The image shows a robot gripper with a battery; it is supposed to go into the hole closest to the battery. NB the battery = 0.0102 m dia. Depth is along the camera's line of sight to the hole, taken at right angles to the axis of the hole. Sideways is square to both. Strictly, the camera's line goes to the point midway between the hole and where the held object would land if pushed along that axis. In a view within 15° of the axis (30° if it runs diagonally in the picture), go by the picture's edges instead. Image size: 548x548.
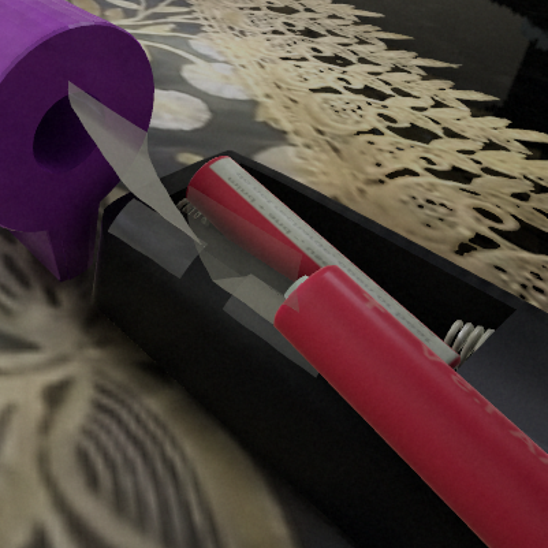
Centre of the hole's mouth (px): x=70, y=133
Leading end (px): x=295, y=286
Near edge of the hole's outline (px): x=43, y=115
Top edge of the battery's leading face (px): x=325, y=256
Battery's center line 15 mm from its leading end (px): x=406, y=392
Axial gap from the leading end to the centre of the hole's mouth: 44.8 mm
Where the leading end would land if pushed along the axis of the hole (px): x=67, y=126
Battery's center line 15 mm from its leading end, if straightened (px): x=418, y=372
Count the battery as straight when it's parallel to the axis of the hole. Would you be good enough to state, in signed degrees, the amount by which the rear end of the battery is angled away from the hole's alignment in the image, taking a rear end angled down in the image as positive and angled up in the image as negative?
+10°
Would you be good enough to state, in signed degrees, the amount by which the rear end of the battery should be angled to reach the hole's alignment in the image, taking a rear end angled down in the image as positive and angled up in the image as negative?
-10°
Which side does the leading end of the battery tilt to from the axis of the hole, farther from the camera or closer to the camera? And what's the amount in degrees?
10 deg closer
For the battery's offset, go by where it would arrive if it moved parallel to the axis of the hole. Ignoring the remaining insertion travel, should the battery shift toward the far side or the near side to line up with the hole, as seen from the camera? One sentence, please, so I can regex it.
It should shift toward the far side.
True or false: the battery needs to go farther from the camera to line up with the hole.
True
